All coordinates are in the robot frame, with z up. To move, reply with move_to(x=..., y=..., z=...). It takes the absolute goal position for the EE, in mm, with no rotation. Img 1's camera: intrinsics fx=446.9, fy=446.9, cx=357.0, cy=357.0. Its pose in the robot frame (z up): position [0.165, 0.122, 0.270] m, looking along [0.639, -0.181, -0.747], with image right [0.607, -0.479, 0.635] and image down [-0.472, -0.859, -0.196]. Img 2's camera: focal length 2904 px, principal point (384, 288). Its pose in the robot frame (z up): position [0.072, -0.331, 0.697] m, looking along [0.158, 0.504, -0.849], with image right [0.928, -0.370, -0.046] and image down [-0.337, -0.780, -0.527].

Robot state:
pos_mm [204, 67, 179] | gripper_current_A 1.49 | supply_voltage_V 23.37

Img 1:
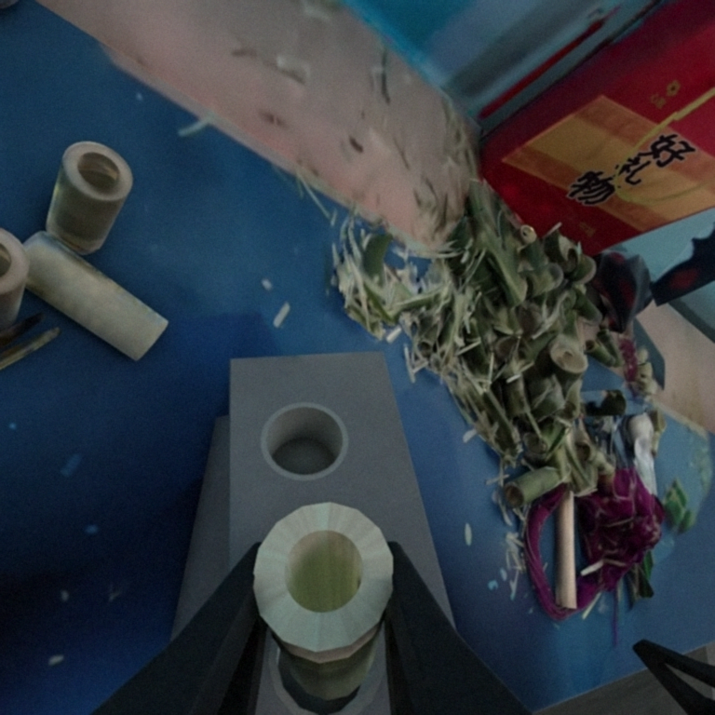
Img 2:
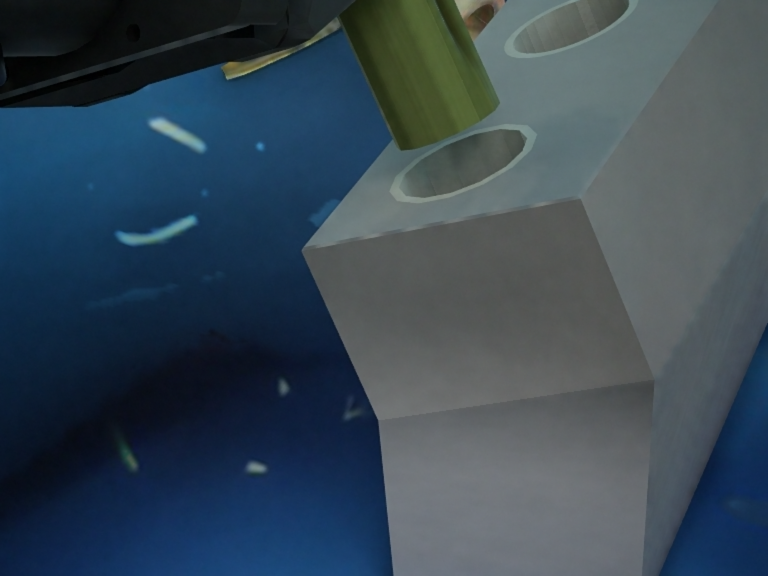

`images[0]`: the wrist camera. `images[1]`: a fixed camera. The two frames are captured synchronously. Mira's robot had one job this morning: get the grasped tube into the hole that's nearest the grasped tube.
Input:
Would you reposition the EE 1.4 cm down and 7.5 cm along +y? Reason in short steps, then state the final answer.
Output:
Now at [204, 67, 179]
Move by [0, 75, -14]
x: 204 + 0 = 204
y: 67 + 75 = 142
z: 179 - 14 = 165
=> move_to(x=204, y=142, z=165)
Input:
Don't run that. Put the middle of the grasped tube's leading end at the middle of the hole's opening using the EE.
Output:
move_to(x=205, y=61, z=171)
